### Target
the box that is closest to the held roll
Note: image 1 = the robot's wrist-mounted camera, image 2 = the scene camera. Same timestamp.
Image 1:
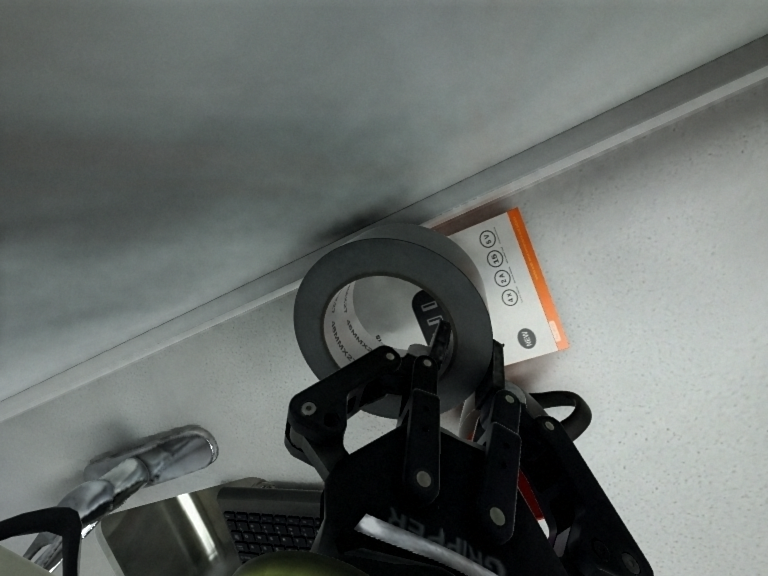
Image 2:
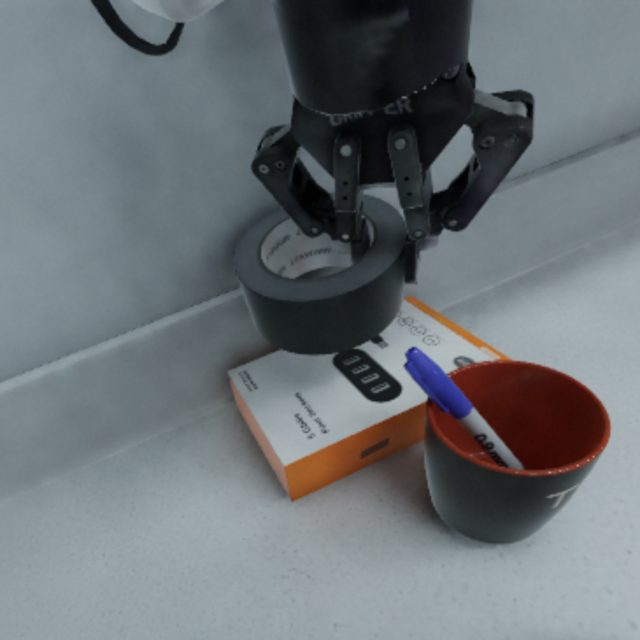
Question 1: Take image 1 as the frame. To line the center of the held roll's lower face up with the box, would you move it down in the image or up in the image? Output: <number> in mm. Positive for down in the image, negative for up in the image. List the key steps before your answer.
Leading end at (402, 304), box at (433, 316)
Gap along the axis ≈ 53.7 mm
Pushed straight on, it lands at (411, 291)
Its miss has a component of 24.1 px up in the image
Scale that way ≈ 1.09 px/mm
Offset = 24.1 / 1.09 = 22.1 mm
Final answer: +22.1

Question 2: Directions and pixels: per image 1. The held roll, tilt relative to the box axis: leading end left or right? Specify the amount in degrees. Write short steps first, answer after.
Leading end at (402, 304)
50 mm back along its center line: (385, 338)
If it were straight, that would be at (388, 322)
The difference has a component of 3.5 px left
At about 1.72 px/mm, that's 3.5 / 1.72 = 2.0 mm
Its rear end leans asin(2.0 / 50) = 2° that way, so its leading end points right
Final answer: Right, 2°

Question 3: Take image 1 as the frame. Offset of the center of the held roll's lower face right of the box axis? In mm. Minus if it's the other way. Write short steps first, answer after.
Leading end at (402, 304), box at (433, 316)
Gap along the axis ≈ 53.7 mm
Pushed straight on, it lands at (411, 291)
Its miss has a component of 22.7 px left
Scale that way ≈ 1.12 px/mm
Offset = 22.7 / 1.12 = 20.3 mm
Final answer: -20.3

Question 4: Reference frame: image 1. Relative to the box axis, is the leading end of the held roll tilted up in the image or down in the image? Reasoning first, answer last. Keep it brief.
Leading end at (402, 304)
50 mm back along its center line: (385, 338)
If it were straight, that would be at (388, 322)
The difference has a component of 16.2 px down in the image
At about 1.69 px/mm, that's 16.2 / 1.69 = 9.6 mm
Its rear end leans asin(9.6 / 50) = 11° that way, so its leading end points up in the image
Final answer: Up
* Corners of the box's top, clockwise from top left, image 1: (315, 289), (518, 206), (570, 348), (364, 405)
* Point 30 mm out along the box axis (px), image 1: (431, 326)
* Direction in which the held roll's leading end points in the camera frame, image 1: [0.25, -0.35, 0.91]
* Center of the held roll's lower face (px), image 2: (324, 298)
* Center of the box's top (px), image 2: (358, 366)
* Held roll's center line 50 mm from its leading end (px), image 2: (316, 241)
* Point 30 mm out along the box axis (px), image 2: (356, 336)
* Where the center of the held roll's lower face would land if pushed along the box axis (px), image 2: (330, 354)

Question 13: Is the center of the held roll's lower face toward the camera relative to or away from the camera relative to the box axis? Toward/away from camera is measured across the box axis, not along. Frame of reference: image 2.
Away
